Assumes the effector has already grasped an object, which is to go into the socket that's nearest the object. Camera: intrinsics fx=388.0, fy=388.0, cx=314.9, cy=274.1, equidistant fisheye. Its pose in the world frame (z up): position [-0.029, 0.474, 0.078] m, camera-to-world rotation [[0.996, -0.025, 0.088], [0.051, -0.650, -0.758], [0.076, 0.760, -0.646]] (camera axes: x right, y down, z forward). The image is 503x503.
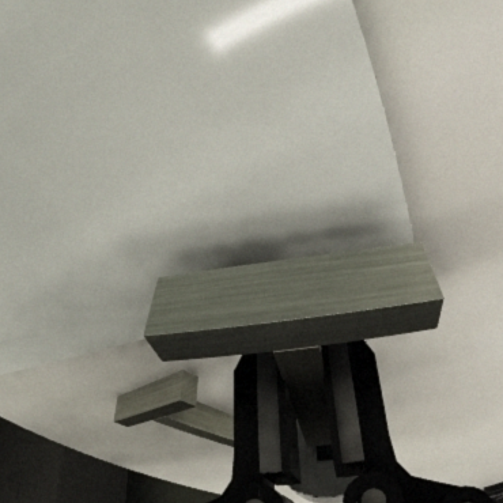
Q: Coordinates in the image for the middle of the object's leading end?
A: x=319, y=423
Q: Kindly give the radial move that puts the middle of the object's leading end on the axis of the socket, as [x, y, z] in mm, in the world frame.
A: [0.3, 0.0, -0.6]
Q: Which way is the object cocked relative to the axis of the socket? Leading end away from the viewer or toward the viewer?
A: toward
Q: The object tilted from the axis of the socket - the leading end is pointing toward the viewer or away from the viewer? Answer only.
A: toward
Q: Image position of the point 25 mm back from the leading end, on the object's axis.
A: x=311, y=391
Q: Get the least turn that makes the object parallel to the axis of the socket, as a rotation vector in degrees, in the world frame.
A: [5, 1, 0]
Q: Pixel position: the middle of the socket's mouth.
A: x=325, y=438
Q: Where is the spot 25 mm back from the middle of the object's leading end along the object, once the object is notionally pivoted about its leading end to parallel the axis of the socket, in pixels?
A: x=311, y=397
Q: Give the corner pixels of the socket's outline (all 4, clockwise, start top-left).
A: x=310, y=419, x=337, y=416, x=341, y=458, x=312, y=461
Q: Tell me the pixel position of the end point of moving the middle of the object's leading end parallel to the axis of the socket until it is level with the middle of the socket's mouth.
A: x=324, y=440
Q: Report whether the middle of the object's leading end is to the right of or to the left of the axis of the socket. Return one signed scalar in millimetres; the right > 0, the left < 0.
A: -0.4
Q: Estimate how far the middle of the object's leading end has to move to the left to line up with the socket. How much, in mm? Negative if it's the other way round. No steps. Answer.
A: -0.4
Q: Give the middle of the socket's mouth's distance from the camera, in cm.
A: 15.8 cm
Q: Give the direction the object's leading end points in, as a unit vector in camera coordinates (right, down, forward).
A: [0.10, 0.70, 0.71]
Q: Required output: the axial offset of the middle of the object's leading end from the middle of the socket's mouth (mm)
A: 22.2
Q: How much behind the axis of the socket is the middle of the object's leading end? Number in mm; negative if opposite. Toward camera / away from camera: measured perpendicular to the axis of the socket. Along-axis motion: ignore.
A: -0.6
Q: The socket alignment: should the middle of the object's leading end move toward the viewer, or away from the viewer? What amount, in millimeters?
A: 0.6 mm away
